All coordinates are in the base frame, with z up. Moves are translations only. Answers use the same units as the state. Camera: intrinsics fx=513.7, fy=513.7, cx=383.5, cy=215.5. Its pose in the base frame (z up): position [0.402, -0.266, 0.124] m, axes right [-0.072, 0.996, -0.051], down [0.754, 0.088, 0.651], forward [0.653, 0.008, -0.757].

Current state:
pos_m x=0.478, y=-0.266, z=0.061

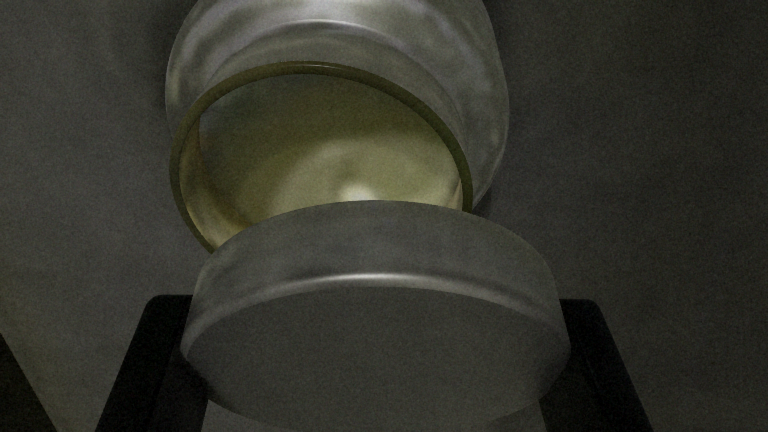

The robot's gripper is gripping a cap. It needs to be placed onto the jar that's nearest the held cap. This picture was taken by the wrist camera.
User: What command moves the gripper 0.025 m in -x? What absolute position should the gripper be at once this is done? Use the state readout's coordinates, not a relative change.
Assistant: x=0.453, y=-0.266, z=0.061
